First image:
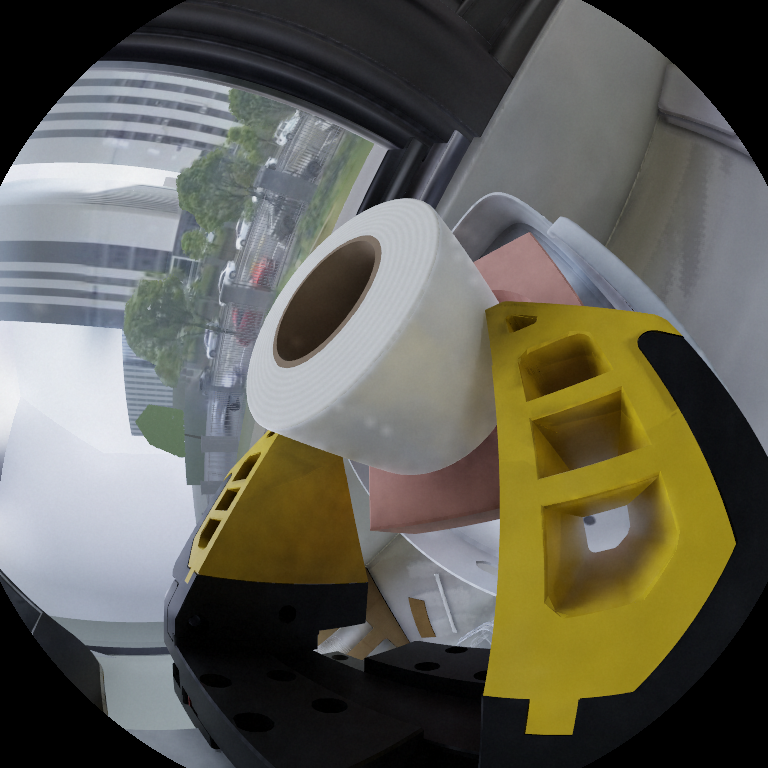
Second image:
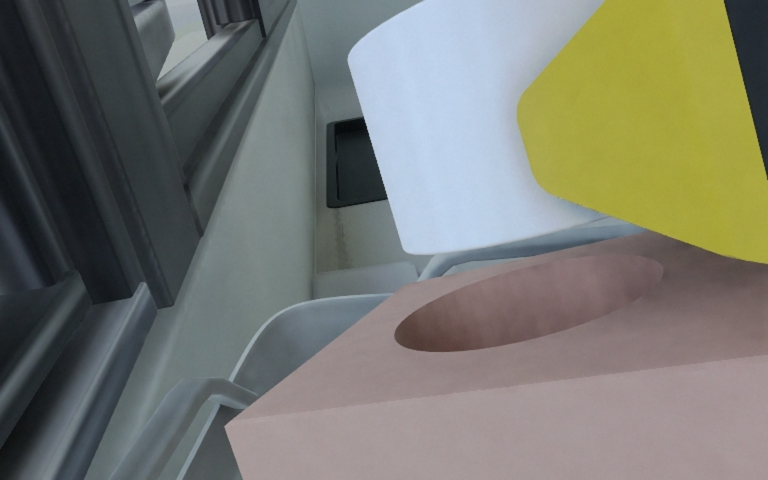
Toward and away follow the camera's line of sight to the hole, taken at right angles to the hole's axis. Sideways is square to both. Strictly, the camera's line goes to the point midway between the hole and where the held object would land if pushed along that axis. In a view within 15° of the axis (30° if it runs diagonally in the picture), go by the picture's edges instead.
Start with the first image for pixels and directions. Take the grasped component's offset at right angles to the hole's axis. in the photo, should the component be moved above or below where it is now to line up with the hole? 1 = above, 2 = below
1
